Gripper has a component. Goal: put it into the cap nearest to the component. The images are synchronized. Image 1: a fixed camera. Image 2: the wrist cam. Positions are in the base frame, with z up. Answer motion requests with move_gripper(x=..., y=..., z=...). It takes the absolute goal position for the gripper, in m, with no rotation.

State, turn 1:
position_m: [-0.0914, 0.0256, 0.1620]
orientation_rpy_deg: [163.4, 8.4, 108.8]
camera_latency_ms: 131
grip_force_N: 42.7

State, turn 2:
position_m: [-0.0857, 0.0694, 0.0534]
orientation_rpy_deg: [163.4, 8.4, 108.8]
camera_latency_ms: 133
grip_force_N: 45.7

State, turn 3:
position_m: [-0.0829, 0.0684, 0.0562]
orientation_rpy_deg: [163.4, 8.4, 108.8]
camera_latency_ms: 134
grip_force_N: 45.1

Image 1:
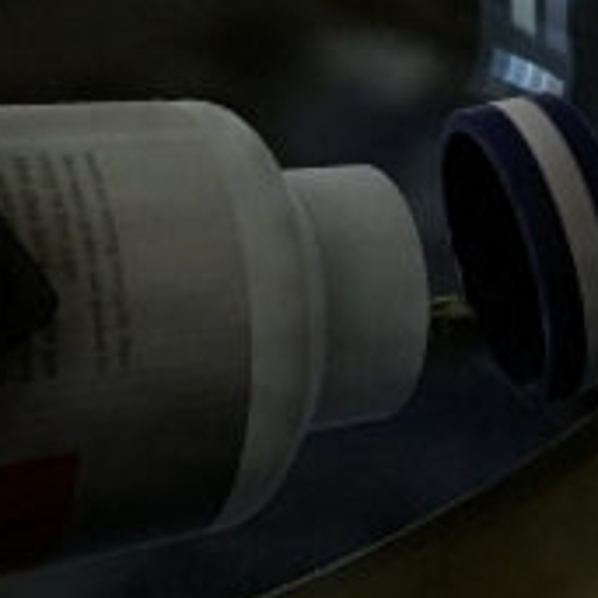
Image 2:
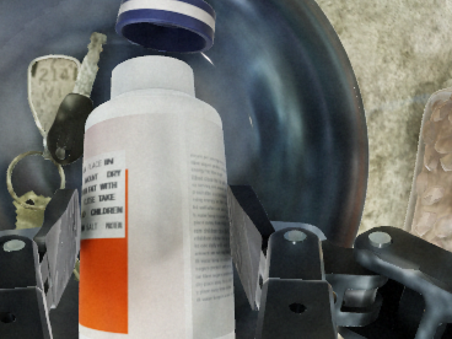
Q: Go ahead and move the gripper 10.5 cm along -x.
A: move_gripper(x=-0.1879, y=0.0684, z=0.0562)

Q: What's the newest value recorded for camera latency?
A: 134 ms

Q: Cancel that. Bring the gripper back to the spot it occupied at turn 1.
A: move_gripper(x=-0.0914, y=0.0256, z=0.1620)
